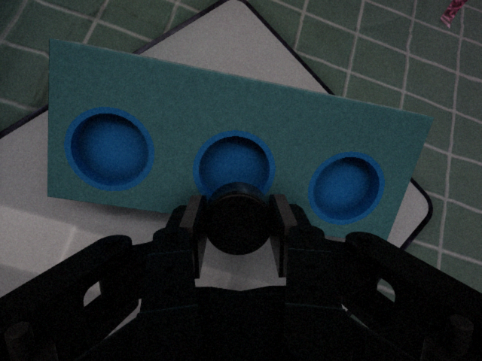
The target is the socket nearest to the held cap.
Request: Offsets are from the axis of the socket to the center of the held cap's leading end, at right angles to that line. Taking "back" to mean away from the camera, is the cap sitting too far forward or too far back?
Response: too far back
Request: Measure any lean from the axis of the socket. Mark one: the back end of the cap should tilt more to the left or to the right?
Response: right
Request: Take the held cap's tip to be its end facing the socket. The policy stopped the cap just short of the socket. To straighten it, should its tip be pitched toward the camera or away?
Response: Its tip should be pitched toward the camera.
